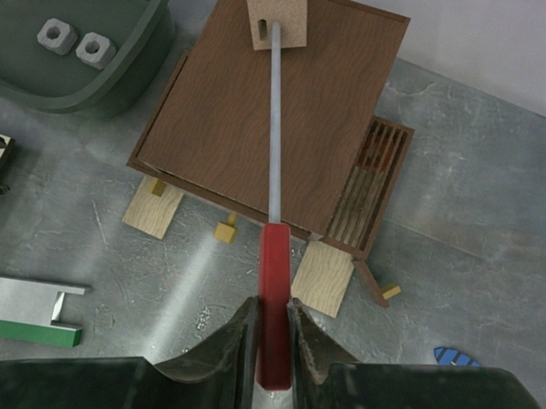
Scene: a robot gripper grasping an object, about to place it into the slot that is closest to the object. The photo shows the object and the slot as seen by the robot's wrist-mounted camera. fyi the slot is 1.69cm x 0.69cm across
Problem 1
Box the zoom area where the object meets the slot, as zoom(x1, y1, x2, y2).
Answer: zoom(230, 0, 330, 100)
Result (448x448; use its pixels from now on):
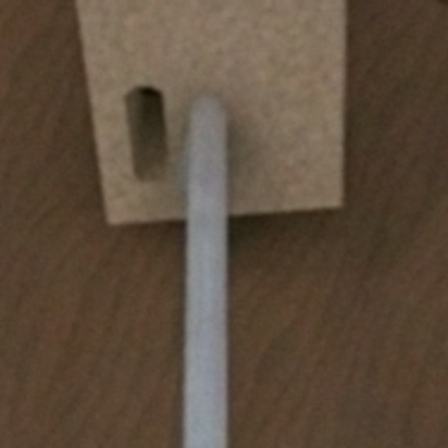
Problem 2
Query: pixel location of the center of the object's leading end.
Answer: (201, 139)
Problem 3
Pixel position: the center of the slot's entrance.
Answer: (148, 135)
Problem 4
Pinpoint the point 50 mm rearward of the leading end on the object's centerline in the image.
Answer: (199, 343)
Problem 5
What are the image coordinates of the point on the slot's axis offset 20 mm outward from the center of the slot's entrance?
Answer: (145, 199)
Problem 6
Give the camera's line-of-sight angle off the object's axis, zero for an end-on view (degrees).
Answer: 35°
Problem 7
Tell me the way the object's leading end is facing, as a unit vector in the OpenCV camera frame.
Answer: [0.01, -0.91, 0.41]
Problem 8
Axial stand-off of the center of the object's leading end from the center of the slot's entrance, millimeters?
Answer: 3 mm
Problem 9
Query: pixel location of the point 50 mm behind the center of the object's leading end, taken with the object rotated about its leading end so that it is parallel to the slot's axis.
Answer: (201, 313)
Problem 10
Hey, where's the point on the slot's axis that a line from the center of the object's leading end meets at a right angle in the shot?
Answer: (147, 144)
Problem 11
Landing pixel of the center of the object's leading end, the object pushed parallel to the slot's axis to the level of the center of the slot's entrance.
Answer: (201, 130)
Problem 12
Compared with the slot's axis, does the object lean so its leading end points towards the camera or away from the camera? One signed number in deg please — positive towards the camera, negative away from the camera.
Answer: 6
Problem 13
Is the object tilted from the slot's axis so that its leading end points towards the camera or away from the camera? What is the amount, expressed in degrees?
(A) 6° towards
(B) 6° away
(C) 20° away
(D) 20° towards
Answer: A
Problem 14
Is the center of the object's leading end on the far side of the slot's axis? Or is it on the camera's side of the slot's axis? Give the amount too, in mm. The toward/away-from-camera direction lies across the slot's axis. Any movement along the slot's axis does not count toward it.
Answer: camera's side, 1 mm
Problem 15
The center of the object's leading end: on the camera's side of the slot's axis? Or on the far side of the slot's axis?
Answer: camera's side
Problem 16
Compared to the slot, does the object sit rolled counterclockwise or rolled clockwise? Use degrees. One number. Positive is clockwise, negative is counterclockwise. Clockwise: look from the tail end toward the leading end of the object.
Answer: 17
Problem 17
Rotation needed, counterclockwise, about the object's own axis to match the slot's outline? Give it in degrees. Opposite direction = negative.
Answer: 17
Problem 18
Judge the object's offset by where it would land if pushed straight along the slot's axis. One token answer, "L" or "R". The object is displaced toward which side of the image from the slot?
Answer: R
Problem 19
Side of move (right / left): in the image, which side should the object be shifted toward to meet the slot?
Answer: Left
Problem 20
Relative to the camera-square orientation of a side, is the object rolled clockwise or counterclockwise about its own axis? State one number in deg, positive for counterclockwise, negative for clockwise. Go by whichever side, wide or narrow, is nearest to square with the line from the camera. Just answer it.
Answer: -12
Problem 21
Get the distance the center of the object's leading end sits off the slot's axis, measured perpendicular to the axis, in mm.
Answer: 10 mm
